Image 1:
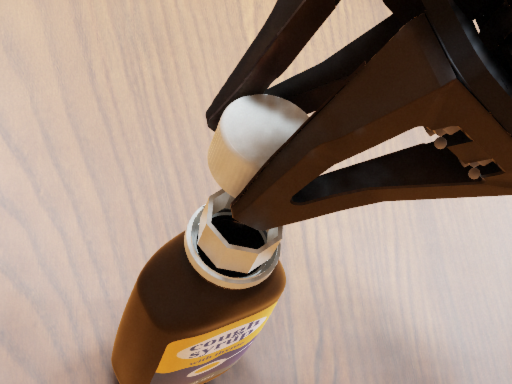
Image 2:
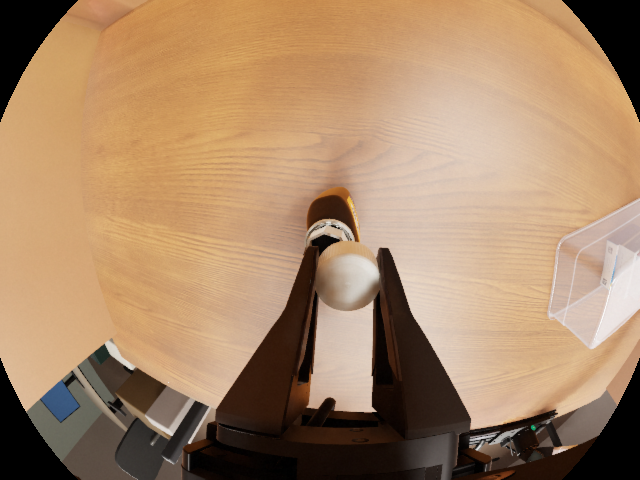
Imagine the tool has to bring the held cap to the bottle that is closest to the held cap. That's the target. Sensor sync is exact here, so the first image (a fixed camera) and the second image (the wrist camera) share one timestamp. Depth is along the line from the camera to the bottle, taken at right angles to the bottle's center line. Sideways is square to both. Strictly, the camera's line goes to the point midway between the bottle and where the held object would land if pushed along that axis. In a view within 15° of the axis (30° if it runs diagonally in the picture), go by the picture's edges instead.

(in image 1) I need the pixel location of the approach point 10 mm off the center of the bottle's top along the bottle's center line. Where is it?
(254, 199)
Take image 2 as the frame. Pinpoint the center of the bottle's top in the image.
(325, 253)
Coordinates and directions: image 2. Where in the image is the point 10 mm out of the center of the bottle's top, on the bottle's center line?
(323, 261)
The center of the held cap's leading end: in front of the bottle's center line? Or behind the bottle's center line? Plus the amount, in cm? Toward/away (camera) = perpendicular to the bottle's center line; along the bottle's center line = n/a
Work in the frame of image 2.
Behind, 0.13 cm
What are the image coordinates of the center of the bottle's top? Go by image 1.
(245, 217)
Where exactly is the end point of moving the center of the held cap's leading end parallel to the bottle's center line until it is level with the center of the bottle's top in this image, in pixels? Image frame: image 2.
(348, 261)
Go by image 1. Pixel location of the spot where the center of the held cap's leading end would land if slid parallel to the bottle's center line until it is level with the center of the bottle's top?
(248, 182)
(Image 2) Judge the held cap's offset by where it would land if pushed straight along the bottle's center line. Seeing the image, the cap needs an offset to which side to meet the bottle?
The left
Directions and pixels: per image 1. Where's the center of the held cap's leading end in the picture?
(257, 164)
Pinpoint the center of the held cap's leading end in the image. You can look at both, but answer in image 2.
(347, 269)
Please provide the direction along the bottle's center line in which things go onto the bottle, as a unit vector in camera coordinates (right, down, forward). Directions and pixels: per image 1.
[-0.26, 0.53, 0.81]
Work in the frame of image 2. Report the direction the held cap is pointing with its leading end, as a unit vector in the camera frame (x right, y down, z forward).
[0.10, -0.32, 0.94]
